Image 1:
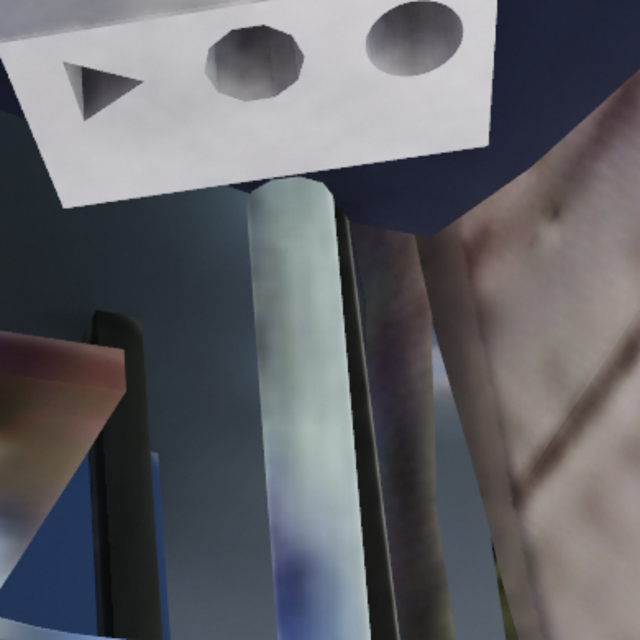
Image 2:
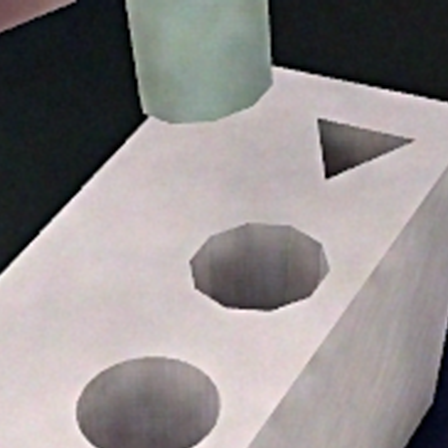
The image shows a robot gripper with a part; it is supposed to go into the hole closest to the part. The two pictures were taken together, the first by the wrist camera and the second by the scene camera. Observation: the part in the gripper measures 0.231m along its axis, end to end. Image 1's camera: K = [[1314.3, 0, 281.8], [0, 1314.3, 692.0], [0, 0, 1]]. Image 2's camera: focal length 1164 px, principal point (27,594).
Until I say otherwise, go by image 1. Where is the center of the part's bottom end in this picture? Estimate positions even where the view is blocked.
(289,201)

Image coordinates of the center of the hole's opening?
(254,64)

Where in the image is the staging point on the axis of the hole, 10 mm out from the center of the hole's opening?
(259,119)

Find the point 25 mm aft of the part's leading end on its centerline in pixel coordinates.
(301,357)

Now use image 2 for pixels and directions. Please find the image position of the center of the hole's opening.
(258,265)

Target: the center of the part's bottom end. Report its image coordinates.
(204,89)

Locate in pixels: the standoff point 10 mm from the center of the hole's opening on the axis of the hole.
(260,186)

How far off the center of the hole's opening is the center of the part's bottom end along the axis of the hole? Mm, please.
21 mm

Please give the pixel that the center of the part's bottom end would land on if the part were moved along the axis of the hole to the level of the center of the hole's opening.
(207,270)

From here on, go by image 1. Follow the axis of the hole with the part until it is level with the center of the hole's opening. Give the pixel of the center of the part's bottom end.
(277,84)

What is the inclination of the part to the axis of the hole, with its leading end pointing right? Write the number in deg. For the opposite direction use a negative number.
+1

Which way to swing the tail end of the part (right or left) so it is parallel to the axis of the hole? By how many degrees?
1° right

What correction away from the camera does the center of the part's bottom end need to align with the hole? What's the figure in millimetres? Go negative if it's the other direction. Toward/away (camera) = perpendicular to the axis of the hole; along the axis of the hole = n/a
-5

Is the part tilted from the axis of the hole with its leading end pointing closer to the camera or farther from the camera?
closer

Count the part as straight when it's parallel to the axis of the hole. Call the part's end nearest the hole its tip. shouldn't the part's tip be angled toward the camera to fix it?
no
